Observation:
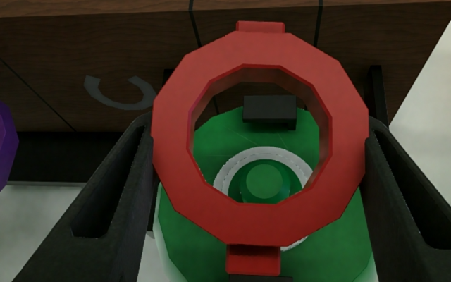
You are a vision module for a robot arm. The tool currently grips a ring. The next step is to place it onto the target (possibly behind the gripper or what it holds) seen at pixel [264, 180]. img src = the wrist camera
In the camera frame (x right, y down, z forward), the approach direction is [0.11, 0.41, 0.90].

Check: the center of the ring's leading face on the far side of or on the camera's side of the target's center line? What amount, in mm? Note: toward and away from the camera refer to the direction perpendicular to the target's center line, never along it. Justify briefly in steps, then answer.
Lower end at [256, 142], target at [264, 180]
Gap along the axis ≈ 31.4 mm
Pushed straight on, it lands at [259, 175]
Its miss has a component of 5.9 px away from the camera
Scale that way ≈ 2.44 px/mm
Offset = 5.9 / 2.44 = 2.4 mm
=> far side, 2.4 mm

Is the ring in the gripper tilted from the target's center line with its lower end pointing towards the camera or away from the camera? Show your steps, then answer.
Lower end at [256, 142]
10 mm back along its center line: [258, 135]
If it were straight, that would be at [254, 128]
The difference has a component of 7.3 px towards the camera
At about 3.06 px/mm, that's 7.3 / 3.06 = 2.4 mm
Its top leans asin(2.4 / 10) = 14° that way, so its lower end points away from the camera
=> away

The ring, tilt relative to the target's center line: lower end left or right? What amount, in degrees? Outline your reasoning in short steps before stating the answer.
Lower end at [256, 142]
10 mm back along its center line: [258, 135]
If it were straight, that would be at [254, 128]
The difference has a component of 3.1 px right
At about 3.4 px/mm, that's 3.1 / 3.4 = 0.9 mm
Its top leans asin(0.9 / 10) = 5° that way, so its lower end points left
=> left, 5 degrees
